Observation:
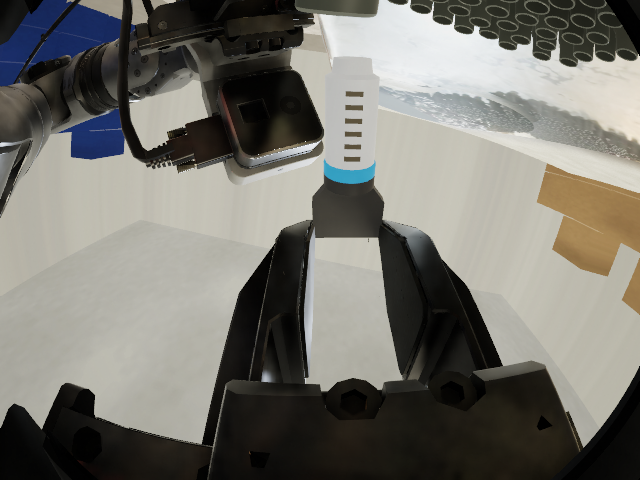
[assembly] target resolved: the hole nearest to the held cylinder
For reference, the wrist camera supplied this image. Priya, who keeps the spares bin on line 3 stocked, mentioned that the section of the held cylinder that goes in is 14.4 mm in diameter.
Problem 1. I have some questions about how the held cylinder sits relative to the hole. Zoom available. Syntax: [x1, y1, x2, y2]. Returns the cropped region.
[240, 0, 500, 260]
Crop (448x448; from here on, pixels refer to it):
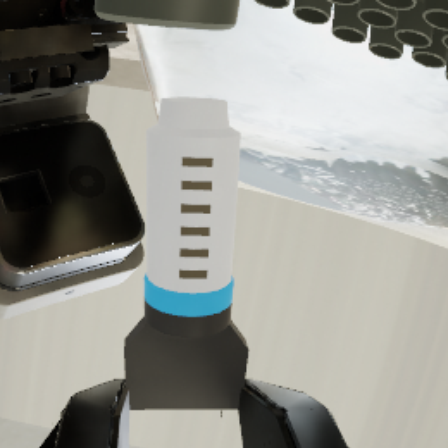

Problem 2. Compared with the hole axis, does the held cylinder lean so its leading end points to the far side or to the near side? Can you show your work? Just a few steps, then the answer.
Leading end at (194,99)
50 mm back along its center line: (185,370)
If it were straight, that would be at (164,341)
The difference has a component of 30.5 px to the near side
At about 3.42 px/mm, that's 30.5 / 3.42 = 8.9 mm
Its back end leans asin(8.9 / 50) = 10° that way, so its leading end points to the far side
Answer: far side

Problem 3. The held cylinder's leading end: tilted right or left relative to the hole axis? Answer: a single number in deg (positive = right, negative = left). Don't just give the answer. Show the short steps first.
Leading end at (194,99)
50 mm back along its center line: (185,370)
If it were straight, that would be at (164,341)
The difference has a component of 22.1 px right
At about 5.03 px/mm, that's 22.1 / 5.03 = 4.4 mm
Its back end leans asin(4.4 / 50) = 5° that way, so its leading end points left
Answer: -5
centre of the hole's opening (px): (165,19)

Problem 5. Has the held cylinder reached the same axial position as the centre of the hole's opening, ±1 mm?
no
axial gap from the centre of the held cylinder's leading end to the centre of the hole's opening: 11.9 mm
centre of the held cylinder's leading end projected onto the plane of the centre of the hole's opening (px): (202,25)
